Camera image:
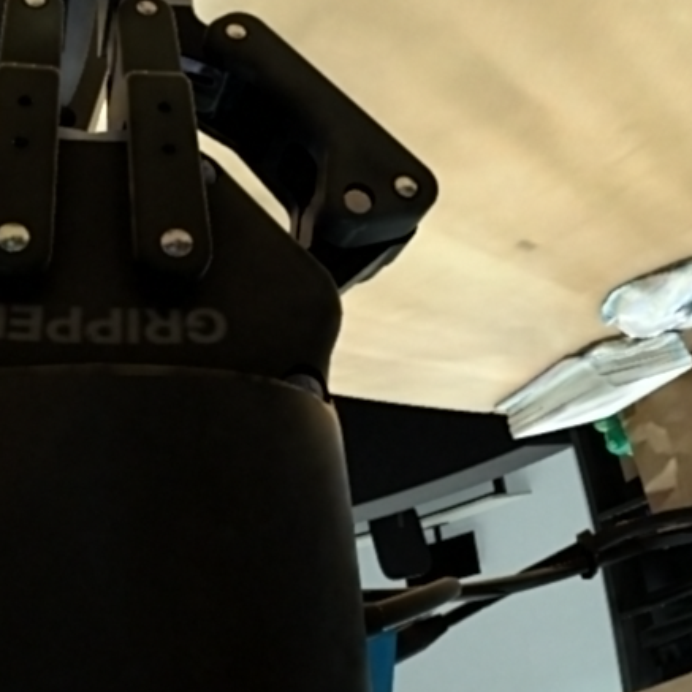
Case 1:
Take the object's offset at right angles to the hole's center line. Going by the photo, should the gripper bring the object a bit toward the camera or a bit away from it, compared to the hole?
A bit toward the camera, 6.7 mm.
